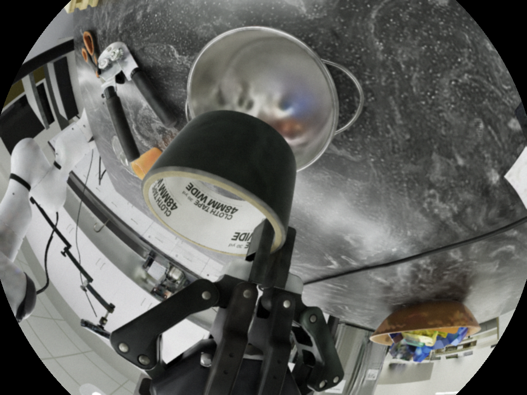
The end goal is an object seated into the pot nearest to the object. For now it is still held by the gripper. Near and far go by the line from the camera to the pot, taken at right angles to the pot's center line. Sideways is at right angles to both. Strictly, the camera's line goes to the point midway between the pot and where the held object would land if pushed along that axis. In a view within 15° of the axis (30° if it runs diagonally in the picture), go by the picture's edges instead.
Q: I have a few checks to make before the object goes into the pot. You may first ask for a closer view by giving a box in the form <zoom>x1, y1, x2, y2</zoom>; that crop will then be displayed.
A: <zoom>110, 0, 410, 300</zoom>
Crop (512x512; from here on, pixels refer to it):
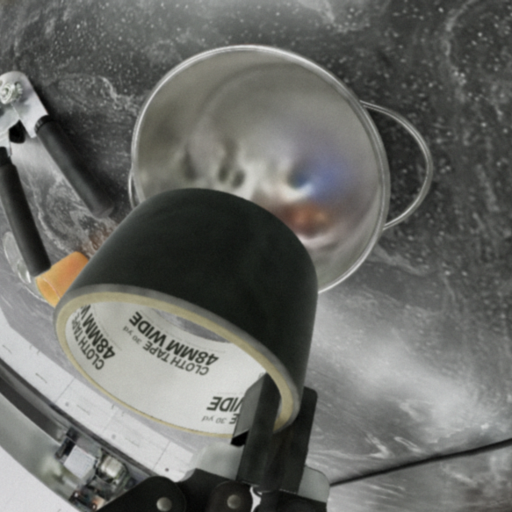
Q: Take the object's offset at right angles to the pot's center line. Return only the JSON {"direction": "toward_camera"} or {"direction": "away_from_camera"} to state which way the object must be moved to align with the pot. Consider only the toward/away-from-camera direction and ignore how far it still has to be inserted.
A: {"direction": "toward_camera"}
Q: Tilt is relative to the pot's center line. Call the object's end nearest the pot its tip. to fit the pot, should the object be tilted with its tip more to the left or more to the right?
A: right
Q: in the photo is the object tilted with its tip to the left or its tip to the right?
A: left
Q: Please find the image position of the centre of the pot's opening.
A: (239, 187)
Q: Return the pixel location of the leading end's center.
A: (210, 284)
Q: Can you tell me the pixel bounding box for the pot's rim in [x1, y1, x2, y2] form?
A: [135, 53, 381, 296]
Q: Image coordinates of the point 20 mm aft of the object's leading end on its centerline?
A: (194, 320)
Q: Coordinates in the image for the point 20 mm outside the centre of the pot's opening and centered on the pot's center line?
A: (216, 205)
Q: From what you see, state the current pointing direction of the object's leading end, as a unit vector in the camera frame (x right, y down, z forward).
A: [0.20, -0.77, 0.61]
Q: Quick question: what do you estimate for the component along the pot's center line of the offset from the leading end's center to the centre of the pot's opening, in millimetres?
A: 30 mm
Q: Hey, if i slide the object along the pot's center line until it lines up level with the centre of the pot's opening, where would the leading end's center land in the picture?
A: (241, 248)
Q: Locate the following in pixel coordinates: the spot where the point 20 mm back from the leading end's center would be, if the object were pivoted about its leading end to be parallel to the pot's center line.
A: (184, 314)
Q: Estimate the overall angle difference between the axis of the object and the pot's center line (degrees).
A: 11.9°
